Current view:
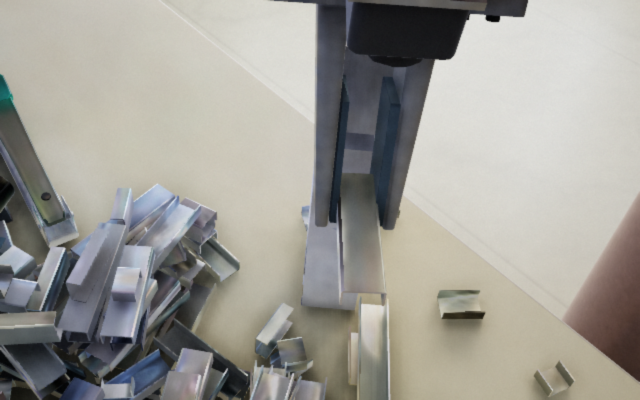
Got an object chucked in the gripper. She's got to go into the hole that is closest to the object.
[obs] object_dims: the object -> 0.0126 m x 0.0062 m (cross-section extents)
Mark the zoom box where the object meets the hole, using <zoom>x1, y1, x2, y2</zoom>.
<zoom>210, 0, 480, 270</zoom>
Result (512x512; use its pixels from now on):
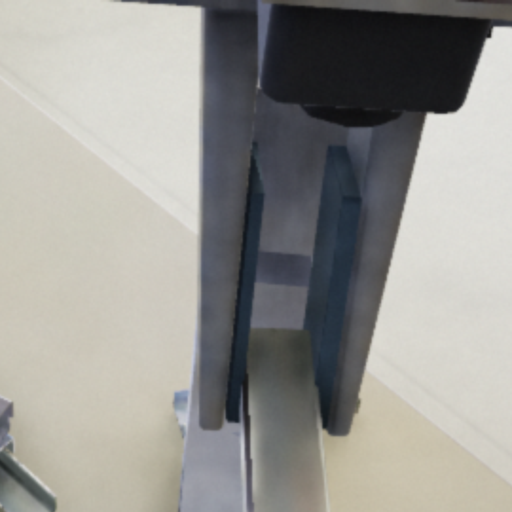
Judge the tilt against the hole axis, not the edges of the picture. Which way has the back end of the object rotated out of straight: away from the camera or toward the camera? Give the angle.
Toward the camera, 3°
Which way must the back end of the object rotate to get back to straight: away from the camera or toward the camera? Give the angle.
Away from the camera, 3°
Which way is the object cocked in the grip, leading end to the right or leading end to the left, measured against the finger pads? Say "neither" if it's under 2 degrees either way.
neither
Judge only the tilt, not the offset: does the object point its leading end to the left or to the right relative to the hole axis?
Left
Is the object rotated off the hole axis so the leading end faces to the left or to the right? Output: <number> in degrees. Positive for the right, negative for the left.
-4
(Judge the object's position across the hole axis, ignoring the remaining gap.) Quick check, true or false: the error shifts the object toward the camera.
True
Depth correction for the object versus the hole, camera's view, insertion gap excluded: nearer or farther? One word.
farther
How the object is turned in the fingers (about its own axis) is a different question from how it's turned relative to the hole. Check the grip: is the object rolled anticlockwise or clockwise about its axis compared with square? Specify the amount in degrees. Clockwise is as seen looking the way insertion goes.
1 degree anticlockwise
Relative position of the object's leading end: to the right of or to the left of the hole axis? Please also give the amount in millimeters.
0 mm
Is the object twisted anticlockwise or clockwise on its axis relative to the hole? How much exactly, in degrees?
1 degree anticlockwise
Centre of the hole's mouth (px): [275, 268]
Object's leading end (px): [275, 341]
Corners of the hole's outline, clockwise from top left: [239, 249], [316, 256], [311, 287], [235, 280]
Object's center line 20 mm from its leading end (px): [280, 425]
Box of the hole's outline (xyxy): [235, 249, 316, 287]
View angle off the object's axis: 43 degrees
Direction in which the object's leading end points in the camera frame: [-0.01, -0.70, 0.72]
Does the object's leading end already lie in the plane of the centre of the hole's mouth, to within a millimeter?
No
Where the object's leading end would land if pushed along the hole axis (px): [277, 253]
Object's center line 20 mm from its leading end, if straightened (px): [272, 429]
